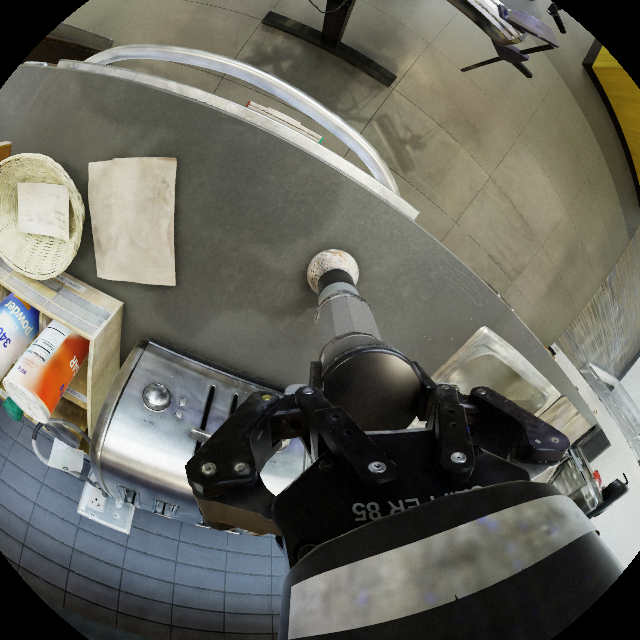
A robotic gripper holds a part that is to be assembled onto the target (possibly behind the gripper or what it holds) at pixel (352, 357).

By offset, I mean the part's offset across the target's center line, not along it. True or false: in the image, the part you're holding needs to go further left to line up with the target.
True

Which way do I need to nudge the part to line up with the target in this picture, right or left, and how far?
Left, 2 mm

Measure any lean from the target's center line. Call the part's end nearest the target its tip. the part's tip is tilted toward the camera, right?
no

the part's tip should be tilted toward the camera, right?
yes

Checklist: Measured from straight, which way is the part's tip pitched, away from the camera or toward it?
The tip is pitched 26° away from the camera.
